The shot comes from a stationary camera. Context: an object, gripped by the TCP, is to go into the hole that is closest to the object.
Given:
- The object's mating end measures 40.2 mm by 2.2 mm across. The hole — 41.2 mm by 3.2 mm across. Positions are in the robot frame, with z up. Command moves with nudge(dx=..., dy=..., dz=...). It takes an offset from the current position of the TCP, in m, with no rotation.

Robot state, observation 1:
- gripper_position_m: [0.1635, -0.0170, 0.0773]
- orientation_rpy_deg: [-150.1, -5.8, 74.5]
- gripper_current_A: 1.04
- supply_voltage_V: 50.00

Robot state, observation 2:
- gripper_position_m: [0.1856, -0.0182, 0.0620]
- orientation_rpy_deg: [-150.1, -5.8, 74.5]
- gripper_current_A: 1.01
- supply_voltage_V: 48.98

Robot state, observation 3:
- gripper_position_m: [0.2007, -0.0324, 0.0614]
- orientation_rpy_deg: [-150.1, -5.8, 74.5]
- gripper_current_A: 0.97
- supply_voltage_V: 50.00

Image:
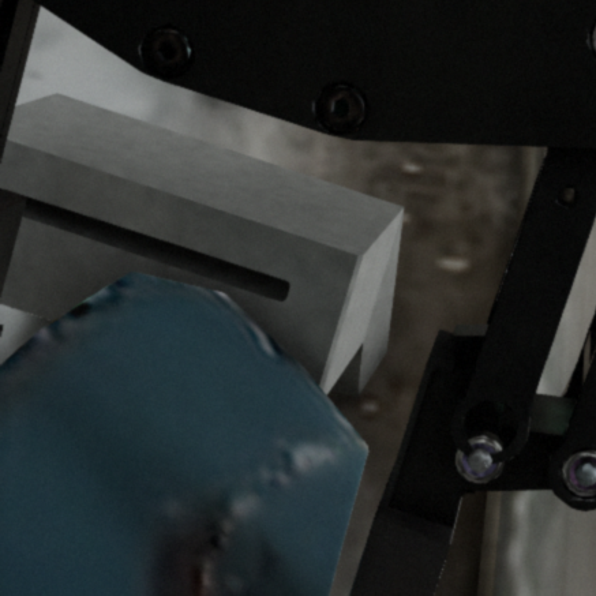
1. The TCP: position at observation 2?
[0.1856, -0.0182, 0.0620]
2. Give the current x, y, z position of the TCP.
[0.2007, -0.0324, 0.0614]
